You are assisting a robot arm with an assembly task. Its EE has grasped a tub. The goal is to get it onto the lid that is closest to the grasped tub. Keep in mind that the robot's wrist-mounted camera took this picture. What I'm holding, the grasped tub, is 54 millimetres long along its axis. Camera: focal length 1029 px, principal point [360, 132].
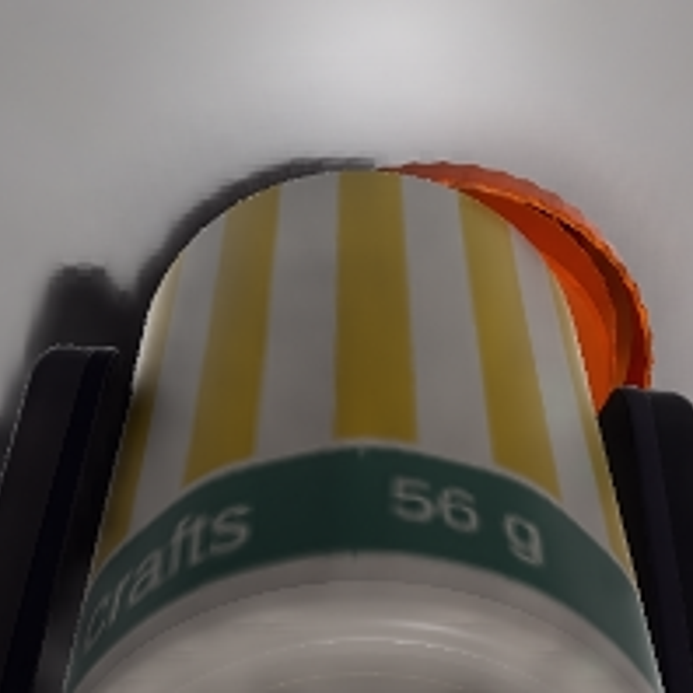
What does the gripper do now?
Swing the tub's tail end 6.6° further from the camera, pivoting on its leading end. Shift the tub 7.8 mm to the right and 7.7 mm further from the camera. Then guide it straight on.
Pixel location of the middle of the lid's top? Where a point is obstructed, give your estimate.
[431, 387]
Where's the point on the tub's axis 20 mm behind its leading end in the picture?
[360, 495]
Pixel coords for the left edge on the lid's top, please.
[249, 400]
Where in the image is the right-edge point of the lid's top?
[615, 373]
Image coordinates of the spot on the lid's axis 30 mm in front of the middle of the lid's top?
[459, 599]
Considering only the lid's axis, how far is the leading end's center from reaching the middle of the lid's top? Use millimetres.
7.2 mm
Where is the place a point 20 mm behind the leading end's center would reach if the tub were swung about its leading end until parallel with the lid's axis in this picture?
[363, 516]
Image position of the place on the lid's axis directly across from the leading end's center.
[437, 428]
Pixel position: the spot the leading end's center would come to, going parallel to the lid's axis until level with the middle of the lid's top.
[358, 336]
